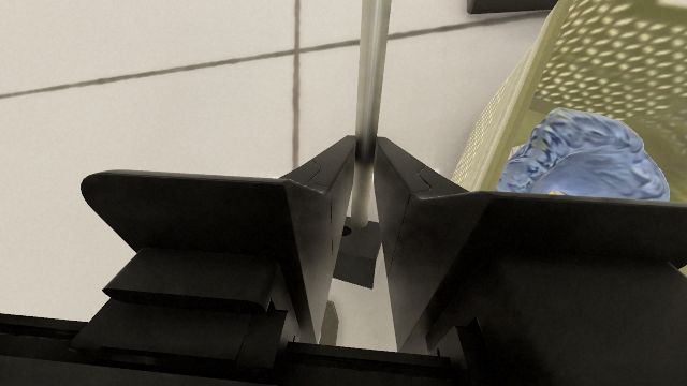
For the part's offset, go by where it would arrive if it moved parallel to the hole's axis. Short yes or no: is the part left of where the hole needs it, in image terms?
No
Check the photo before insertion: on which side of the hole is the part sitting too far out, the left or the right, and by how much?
The right, 9 mm
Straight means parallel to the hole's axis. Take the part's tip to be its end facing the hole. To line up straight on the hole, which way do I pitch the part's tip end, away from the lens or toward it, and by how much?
Toward the lens, 10°
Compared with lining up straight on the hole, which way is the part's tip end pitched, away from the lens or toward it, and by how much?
Away from the lens, 10°
